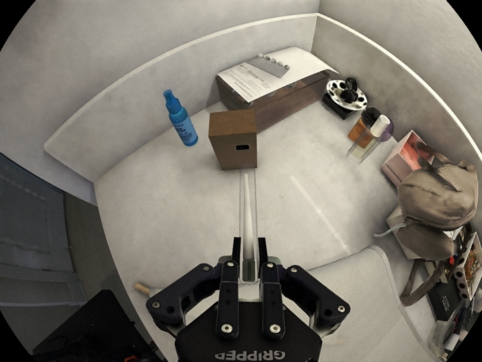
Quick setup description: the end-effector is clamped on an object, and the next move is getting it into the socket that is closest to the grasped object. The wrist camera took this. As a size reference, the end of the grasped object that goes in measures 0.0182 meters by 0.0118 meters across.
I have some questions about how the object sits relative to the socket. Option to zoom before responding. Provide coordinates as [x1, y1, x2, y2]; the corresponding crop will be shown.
[210, 130, 310, 230]
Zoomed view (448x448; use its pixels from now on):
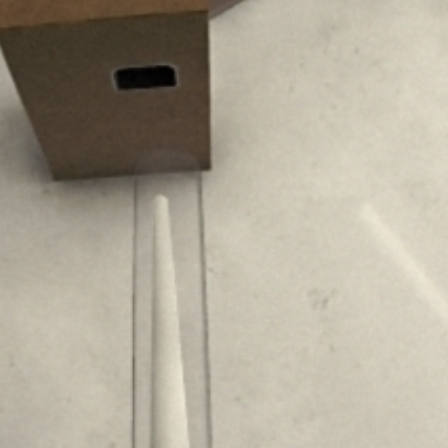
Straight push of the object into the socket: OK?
No. Swing the object's back end 10.7 deg further from the camera, pivoting on its leading end. Twist it 9.5 deg anticlockwise, as seen from its back end. Shift the object 5.0 mm to the left and 8.1 mm further from the camera. Then guide it straight in.
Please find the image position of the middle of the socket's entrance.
[145, 77]
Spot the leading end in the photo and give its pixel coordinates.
[166, 158]
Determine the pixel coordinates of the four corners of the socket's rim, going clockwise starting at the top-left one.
[112, 69], [174, 64], [176, 86], [116, 91]
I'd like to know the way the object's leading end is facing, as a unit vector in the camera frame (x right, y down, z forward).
[0.00, -0.84, 0.55]
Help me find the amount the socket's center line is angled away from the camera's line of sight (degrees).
57.1
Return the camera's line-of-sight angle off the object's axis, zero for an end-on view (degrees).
52.0
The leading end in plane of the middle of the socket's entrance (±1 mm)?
no
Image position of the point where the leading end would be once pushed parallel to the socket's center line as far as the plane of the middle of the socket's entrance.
[160, 62]
